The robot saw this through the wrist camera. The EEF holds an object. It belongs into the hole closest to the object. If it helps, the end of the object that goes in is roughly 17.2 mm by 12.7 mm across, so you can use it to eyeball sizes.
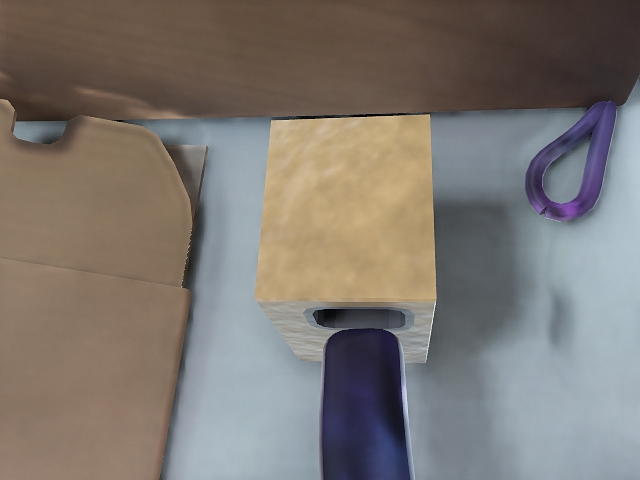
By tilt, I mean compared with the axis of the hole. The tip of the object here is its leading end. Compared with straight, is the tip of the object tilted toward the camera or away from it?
The tip is tilted 7° away from the camera.
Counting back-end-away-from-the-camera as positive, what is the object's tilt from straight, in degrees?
-7 degrees
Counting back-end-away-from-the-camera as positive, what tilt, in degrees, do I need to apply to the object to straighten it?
7 degrees
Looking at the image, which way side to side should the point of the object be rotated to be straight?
Right
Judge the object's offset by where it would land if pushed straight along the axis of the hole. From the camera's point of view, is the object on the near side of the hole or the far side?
The far side.
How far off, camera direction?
3 mm too far from the camera.
